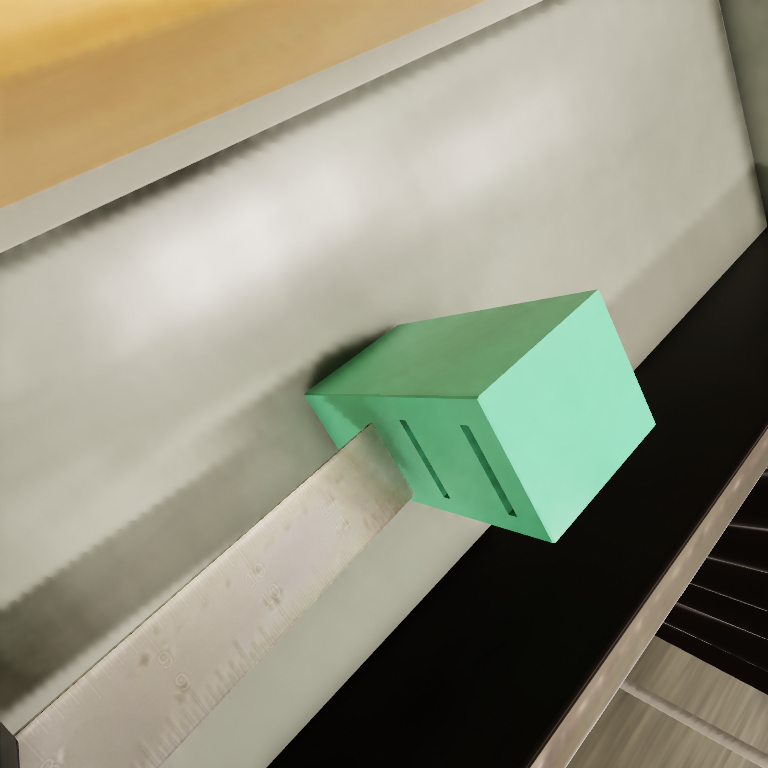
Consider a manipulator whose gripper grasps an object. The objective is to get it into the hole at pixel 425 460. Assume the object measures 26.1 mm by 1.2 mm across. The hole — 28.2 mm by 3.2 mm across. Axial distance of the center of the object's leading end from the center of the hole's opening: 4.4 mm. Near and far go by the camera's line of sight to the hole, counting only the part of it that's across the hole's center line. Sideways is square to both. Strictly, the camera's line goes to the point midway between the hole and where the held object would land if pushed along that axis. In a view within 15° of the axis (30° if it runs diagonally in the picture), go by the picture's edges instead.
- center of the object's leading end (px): (392, 459)
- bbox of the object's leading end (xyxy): [370, 422, 415, 494]
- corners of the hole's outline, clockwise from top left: (398, 419), (405, 420), (450, 499), (444, 497)
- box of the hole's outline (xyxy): [398, 419, 450, 499]
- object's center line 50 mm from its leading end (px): (265, 582)
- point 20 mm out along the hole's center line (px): (375, 505)
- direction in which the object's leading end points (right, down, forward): [0.63, -0.52, 0.58]
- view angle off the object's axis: 59°
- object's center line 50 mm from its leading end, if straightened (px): (255, 579)
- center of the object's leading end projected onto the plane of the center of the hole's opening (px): (403, 449)

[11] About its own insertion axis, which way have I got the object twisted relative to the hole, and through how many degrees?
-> Counterclockwise, through 2 degrees.

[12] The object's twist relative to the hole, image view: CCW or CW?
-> CCW

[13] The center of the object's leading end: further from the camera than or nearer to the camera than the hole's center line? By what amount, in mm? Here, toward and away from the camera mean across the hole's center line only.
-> further, 7.0 mm

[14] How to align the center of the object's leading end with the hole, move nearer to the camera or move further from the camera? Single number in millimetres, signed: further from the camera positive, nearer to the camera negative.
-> -7.0

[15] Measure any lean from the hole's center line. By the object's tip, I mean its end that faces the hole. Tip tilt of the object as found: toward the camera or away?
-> As found, the tip is tilted 10° away from the camera.

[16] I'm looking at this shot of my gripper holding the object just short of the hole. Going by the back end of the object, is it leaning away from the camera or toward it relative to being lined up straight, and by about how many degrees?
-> Toward the camera, 10°
